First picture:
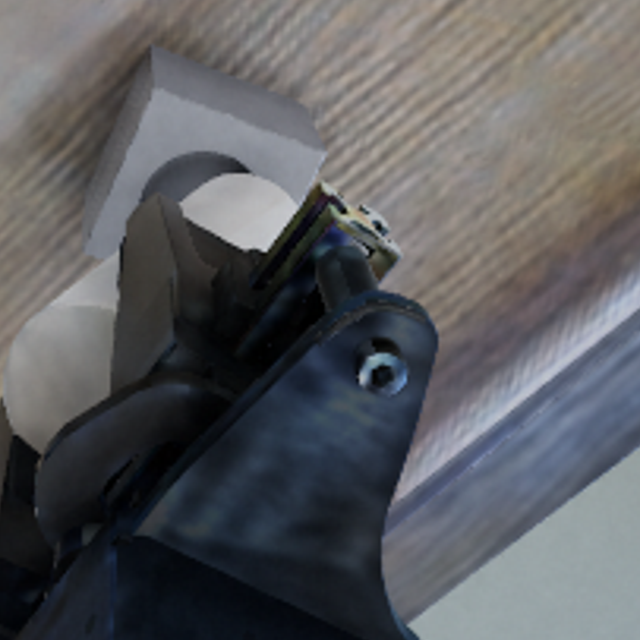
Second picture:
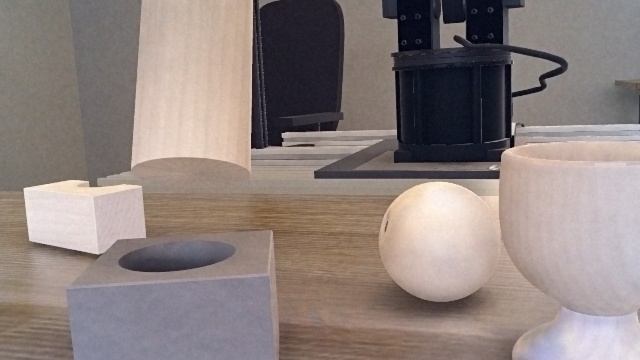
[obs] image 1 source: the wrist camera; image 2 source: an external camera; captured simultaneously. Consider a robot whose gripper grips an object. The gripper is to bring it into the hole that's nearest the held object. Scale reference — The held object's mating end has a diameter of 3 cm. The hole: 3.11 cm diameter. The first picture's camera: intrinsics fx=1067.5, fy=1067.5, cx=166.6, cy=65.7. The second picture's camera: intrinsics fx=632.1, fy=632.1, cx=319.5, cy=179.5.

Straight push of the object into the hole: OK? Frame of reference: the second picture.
Not yet. Tilt the object's tail end 7 degrees left and 23 degrees towards the camera, pivoting on its leading end. Shift the object 5.3 mm left and 6.5 mm away from the camera. Then guide it straight in.
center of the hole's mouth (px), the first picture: (201, 209)
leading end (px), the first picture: (242, 238)
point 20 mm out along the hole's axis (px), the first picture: (208, 248)
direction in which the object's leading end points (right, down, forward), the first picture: [0.30, -0.11, 0.95]
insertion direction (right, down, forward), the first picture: [-0.04, -0.32, 0.95]
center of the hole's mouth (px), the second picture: (178, 254)
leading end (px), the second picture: (191, 174)
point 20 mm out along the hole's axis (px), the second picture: (171, 181)
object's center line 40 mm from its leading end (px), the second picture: (196, 32)
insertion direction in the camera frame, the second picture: [0.05, 0.99, 0.15]
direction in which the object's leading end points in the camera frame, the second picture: [0.02, 0.97, -0.25]
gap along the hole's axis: 22.5 mm
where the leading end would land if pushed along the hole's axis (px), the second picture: (198, 258)
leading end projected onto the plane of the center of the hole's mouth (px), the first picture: (232, 195)
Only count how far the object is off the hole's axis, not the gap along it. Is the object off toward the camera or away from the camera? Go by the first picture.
toward the camera
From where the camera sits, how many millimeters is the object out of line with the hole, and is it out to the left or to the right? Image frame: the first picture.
8.1 mm, to the right
